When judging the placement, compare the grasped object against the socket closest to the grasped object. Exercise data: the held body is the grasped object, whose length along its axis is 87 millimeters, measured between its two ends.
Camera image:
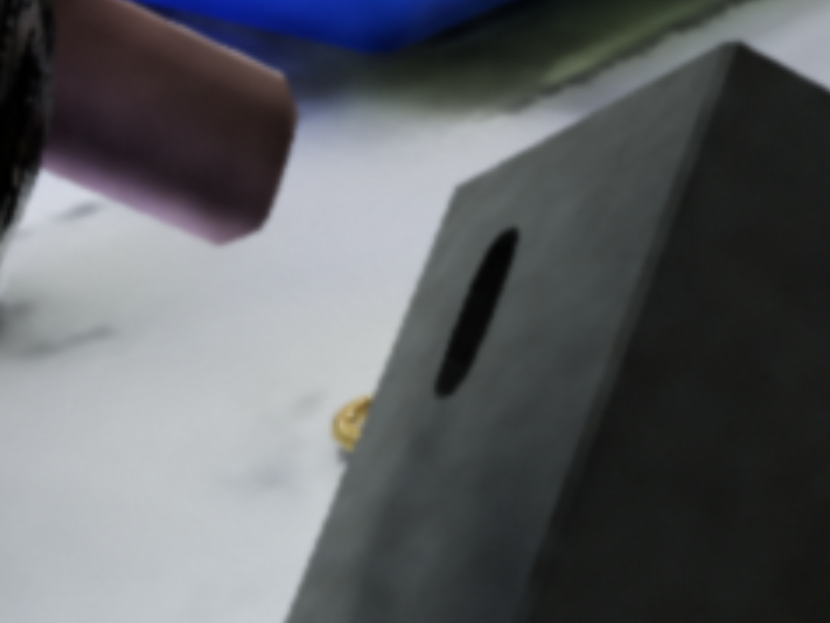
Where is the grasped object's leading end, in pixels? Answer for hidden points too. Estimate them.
(273, 170)

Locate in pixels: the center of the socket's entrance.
(476, 312)

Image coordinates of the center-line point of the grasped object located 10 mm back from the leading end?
(138, 109)

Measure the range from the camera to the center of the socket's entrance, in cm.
18.0 cm

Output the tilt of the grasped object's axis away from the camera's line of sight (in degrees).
69

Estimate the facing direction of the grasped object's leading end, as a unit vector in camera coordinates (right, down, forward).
[0.86, 0.37, 0.35]

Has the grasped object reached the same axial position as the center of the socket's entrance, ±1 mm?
no

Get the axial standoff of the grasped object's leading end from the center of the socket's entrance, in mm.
16.8

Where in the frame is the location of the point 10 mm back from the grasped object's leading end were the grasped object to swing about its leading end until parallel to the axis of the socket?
(136, 100)

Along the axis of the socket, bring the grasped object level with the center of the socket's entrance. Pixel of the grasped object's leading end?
(495, 283)

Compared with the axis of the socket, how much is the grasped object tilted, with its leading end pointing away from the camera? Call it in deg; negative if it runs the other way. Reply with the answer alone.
9

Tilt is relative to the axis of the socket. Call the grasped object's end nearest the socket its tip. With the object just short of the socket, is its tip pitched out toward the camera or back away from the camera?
Back away from the camera

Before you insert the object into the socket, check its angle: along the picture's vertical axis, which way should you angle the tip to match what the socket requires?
Down

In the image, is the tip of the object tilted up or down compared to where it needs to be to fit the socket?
up

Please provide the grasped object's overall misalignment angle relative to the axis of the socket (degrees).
9
